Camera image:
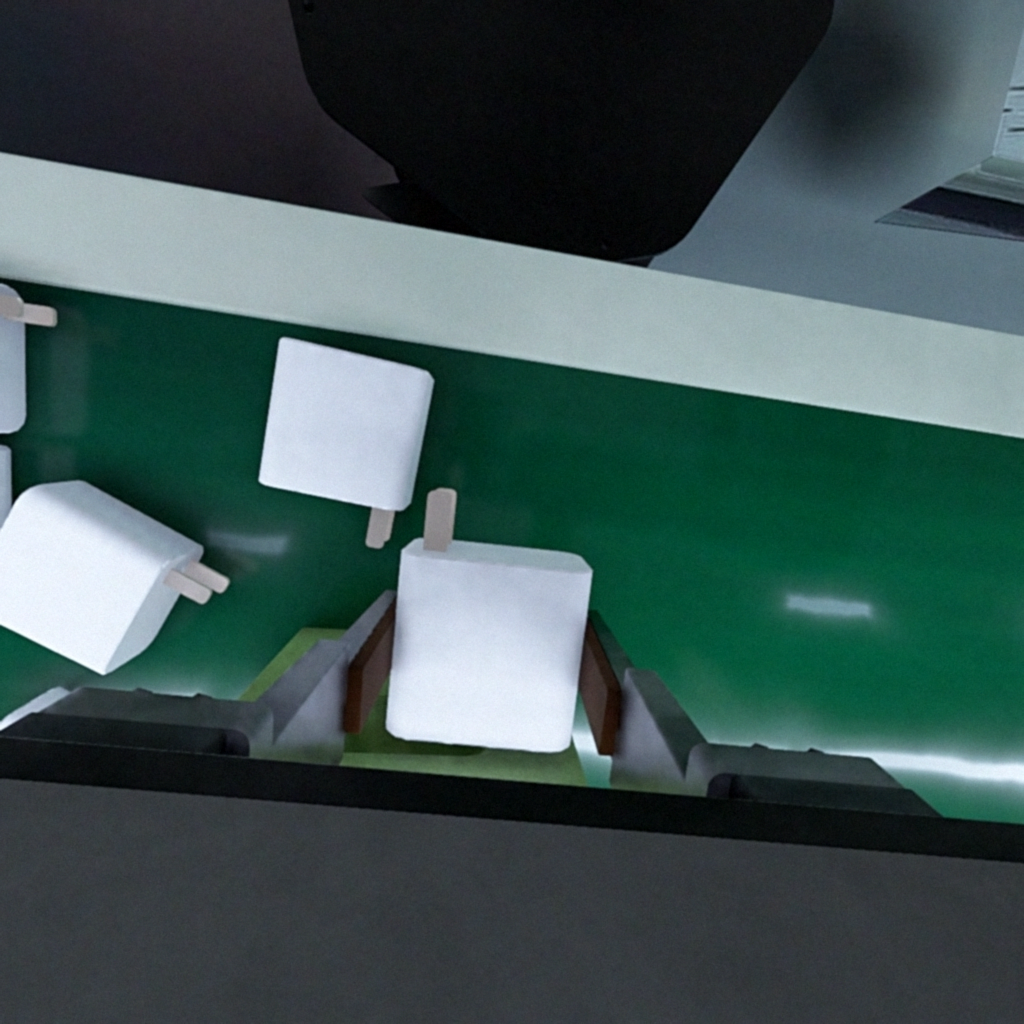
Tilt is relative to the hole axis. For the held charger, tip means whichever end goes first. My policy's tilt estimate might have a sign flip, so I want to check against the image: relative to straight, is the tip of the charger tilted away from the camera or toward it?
The tip is tilted toward the camera.
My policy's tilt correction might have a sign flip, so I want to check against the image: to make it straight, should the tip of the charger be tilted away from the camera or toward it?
The tip should be tilted away from the camera.
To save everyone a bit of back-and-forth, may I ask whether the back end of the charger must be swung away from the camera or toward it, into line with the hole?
Toward
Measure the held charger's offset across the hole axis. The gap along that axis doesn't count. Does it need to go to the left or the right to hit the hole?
left
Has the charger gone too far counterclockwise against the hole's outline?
No
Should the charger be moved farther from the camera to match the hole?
Yes
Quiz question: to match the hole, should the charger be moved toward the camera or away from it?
Away from it
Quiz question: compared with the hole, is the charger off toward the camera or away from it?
Toward it
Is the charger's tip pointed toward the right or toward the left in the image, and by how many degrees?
Toward the left, 2°
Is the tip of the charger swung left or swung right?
It's swung left.
